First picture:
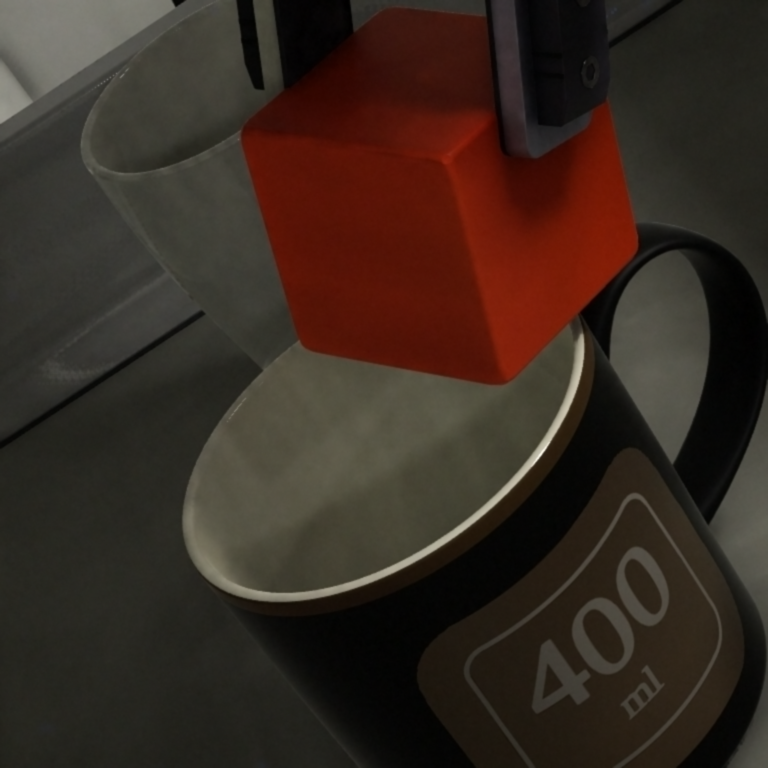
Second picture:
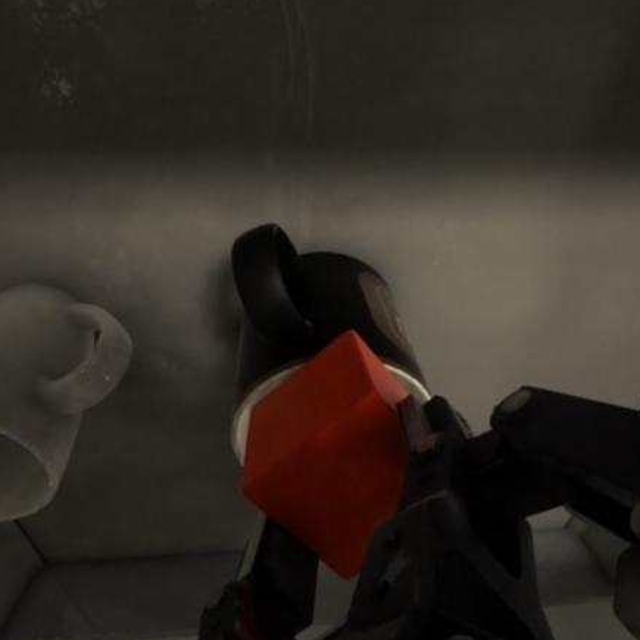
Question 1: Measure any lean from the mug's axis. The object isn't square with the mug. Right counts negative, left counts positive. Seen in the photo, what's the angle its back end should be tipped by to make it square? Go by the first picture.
16°

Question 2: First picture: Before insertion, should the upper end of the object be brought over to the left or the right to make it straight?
left

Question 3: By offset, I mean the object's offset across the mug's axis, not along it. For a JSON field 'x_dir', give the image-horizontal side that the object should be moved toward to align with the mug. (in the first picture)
left

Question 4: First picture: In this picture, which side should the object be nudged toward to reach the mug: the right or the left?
It should be nudged toward the left.
